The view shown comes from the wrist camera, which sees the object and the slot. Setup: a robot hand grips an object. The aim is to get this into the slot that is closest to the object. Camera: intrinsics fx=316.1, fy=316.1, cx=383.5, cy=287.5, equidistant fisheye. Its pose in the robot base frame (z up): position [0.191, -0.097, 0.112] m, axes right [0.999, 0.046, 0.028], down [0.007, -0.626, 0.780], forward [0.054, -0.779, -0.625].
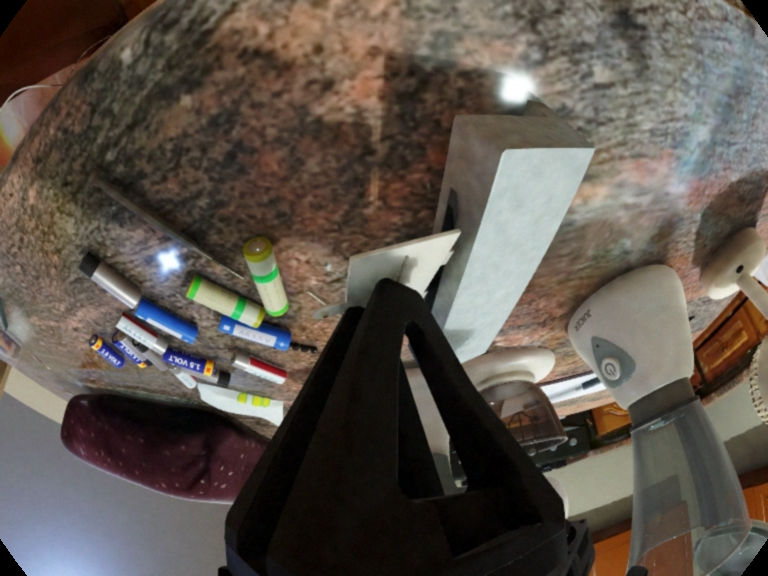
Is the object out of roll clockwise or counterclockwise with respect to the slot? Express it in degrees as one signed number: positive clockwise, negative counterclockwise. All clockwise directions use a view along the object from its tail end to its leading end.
14
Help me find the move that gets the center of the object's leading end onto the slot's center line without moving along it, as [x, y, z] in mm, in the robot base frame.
[-0.7, -1.7, -1.9]
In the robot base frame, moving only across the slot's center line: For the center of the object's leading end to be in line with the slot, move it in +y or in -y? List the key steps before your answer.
Move down in the image ≈ -0.7 mm, along [0.29, -0.57, 0.76]
Move away from the camera ≈ 2.6 mm, along [-0.21, -0.82, -0.54]
y: -0.7 × -0.57 + 2.6 × -0.82 = -1.7 mm
Answer: -y
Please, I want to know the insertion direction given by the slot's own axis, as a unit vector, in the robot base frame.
[0.93, 0.00, -0.36]
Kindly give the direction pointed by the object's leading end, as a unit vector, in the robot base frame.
[0.93, -0.01, -0.38]
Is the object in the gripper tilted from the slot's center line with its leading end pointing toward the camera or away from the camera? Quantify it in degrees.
away, 1°
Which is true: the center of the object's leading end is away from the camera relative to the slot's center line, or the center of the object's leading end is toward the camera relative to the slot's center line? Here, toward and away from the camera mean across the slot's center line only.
toward
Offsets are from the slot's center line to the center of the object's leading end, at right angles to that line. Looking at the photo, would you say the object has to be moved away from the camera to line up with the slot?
Yes
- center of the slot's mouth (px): (436, 275)
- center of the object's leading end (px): (435, 277)
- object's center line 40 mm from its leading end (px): (324, 312)
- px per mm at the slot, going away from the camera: 1.2
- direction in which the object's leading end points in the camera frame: [0.91, -0.28, 0.30]
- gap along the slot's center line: 1.5 mm
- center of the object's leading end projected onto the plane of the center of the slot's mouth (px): (439, 276)
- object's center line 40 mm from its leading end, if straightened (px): (324, 311)
